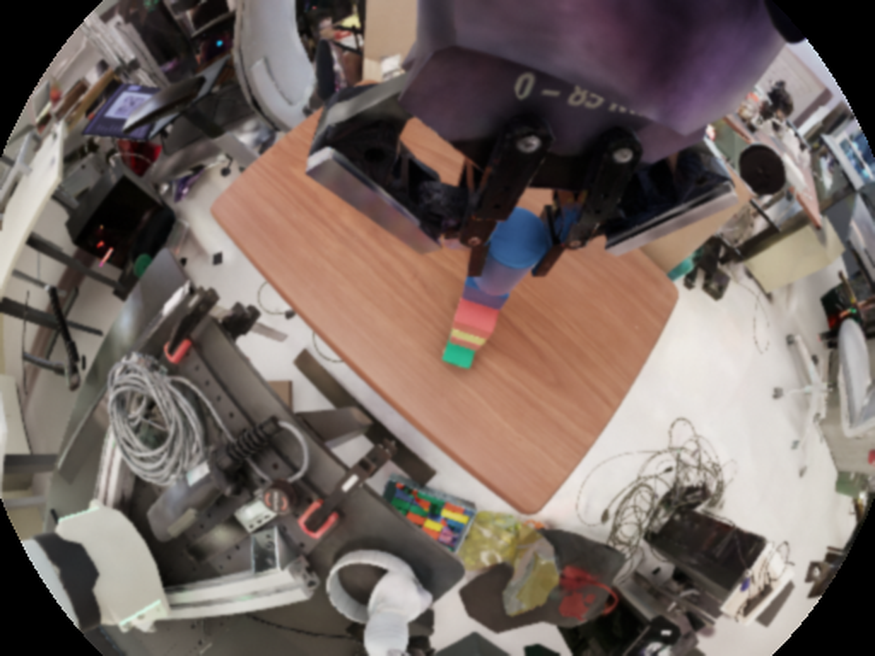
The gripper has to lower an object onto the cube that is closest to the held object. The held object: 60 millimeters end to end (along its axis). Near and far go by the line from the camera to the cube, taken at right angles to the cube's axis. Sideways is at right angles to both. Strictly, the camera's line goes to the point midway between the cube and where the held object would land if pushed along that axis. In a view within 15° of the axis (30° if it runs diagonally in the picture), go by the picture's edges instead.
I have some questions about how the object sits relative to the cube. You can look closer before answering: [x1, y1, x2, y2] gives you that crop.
[400, 150, 580, 330]
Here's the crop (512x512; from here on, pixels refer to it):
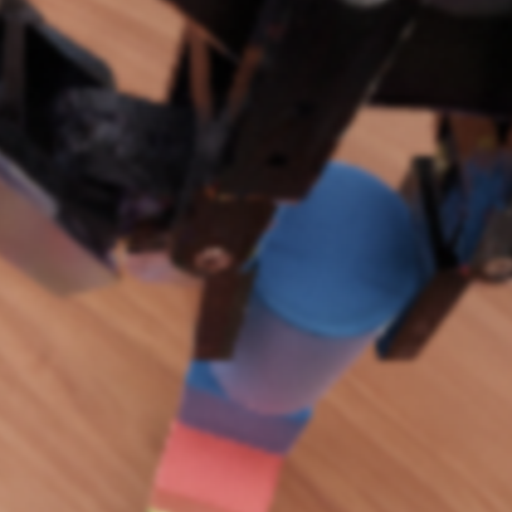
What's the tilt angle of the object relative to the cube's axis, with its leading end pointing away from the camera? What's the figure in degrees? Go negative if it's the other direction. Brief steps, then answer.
If it were straight, the object would be seen about 24° from end-on
It's seen about 18° from end-on
Its upper end leans 24 - 18 = 6° toward the camera, so its leading end points away from the camera
So: 6
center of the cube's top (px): [264, 344]
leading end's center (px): [274, 347]
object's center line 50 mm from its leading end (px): [321, 269]
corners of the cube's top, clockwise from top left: [219, 270], [341, 309], [311, 423], [182, 382]
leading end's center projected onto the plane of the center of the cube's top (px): [269, 360]
